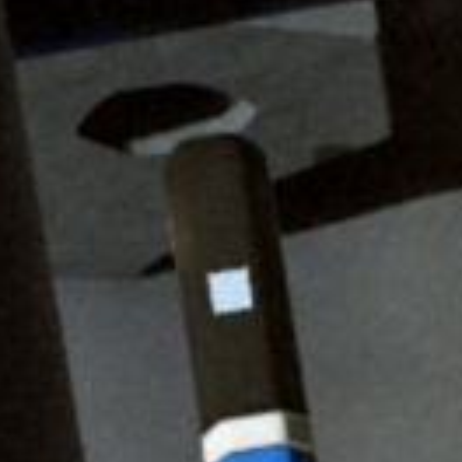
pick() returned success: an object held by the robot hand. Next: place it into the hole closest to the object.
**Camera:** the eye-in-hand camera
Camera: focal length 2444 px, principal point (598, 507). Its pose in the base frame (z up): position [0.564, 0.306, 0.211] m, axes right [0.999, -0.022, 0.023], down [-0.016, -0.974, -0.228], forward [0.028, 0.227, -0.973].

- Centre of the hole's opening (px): (166, 120)
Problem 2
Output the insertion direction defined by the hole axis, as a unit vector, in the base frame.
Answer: [-0.14, 0.99, 0.00]
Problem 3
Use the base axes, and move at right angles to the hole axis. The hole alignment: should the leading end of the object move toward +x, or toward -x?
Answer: -x
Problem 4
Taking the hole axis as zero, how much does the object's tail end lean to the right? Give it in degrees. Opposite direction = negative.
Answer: +1
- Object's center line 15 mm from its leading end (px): (240, 327)
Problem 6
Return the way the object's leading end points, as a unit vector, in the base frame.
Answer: [-0.16, 0.99, -0.02]
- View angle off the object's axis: 66°
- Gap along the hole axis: 2.9 mm
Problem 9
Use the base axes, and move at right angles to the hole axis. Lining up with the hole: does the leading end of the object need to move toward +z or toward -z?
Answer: -z
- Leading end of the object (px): (210, 142)
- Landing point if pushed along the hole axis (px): (205, 107)
